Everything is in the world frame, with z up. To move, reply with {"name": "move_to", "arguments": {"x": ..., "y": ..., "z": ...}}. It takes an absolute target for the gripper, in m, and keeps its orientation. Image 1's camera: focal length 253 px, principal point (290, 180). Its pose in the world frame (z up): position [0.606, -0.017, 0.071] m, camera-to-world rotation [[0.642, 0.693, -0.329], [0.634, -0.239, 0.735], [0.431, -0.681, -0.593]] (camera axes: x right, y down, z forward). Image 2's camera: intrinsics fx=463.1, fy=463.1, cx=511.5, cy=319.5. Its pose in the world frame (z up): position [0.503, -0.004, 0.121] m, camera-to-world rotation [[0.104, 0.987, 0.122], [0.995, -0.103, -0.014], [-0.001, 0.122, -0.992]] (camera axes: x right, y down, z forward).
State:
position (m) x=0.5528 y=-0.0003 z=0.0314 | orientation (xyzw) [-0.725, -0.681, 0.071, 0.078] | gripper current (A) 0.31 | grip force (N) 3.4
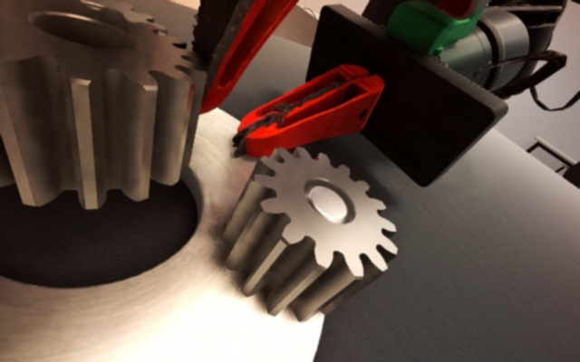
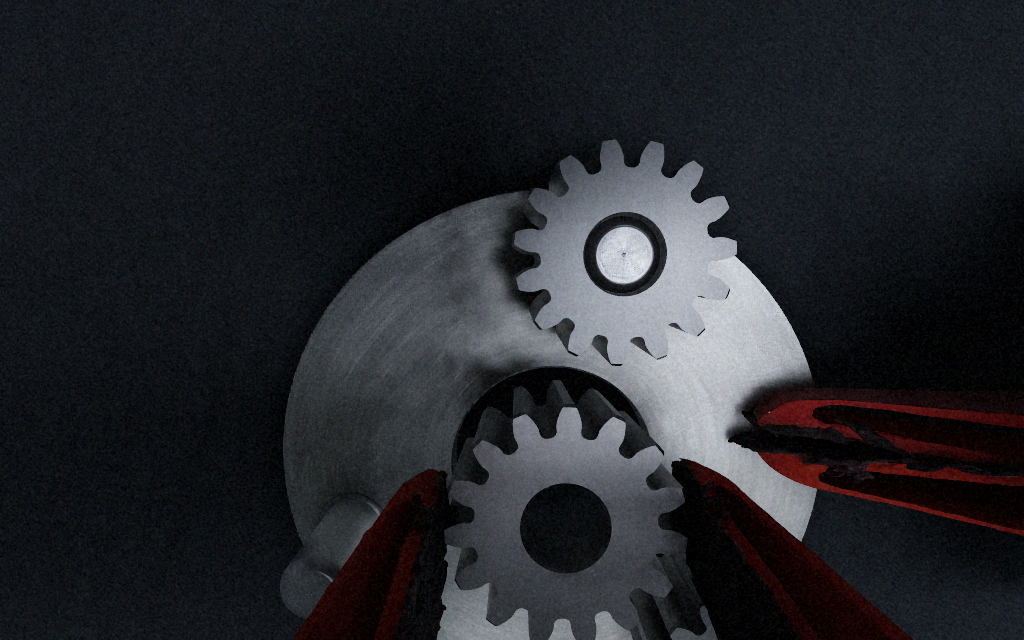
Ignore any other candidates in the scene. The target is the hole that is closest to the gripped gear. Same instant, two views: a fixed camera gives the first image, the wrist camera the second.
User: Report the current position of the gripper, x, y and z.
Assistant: x=0.5528 y=-0.0003 z=0.0314
